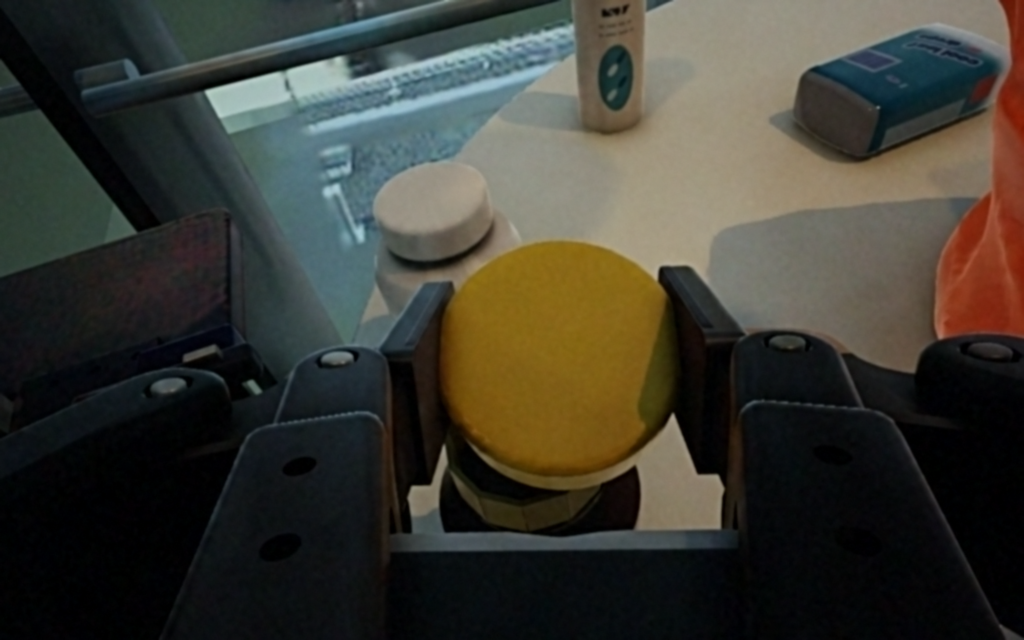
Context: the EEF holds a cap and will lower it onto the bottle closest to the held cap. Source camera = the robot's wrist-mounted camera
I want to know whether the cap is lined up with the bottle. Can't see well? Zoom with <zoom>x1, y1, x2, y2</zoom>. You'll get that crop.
<zoom>420, 180, 810, 570</zoom>
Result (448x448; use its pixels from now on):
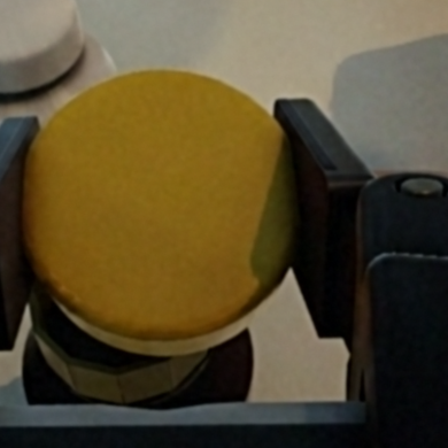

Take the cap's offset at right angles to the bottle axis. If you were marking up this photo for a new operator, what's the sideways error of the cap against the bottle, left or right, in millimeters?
Right, 9.4 mm

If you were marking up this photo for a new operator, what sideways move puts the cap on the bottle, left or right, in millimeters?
Left, 9.4 mm

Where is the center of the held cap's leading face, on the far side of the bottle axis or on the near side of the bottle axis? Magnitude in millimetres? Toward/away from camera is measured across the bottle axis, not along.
4.4 mm to the near side

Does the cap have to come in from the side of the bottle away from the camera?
No

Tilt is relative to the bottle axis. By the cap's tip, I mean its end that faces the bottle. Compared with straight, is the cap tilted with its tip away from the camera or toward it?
It's tilted with its tip away from the camera.

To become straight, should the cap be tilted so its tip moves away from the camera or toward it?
It should be tilted so its tip moves toward the camera.
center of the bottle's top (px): (117, 284)
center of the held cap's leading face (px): (160, 226)
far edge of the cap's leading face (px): (137, 116)
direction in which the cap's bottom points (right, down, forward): [0.09, 0.41, 0.91]
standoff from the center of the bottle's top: 21.6 mm
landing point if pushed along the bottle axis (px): (170, 294)
